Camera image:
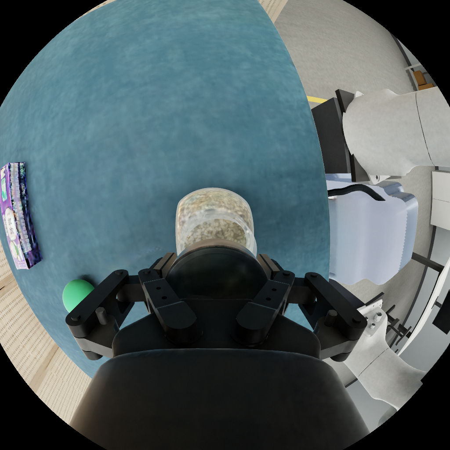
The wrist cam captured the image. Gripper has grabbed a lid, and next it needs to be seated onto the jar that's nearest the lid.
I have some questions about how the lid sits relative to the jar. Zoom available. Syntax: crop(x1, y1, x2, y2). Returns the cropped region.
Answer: crop(130, 170, 320, 360)
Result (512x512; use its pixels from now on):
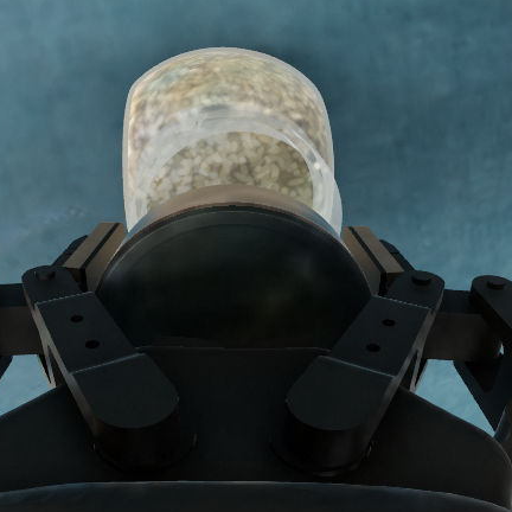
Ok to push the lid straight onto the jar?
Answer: No. Swing the lid's rear end 4° to the right and 7° away from the viewer, pivoting on its leading end. Move the lid 6.0 mm to the right and 14.4 mm toward the viewer. Then push it straight on.
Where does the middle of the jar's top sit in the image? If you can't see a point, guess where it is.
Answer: [238, 227]
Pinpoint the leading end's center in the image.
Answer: [233, 307]
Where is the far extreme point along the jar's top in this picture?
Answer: [257, 315]
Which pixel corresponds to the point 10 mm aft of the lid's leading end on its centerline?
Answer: [233, 325]
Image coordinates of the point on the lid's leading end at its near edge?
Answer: [206, 185]
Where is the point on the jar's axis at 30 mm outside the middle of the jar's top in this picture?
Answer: [252, 279]
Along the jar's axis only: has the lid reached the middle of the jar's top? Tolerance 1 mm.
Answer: No
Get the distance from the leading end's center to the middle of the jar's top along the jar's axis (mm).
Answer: 17.0
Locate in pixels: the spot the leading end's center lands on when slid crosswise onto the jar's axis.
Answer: [245, 254]
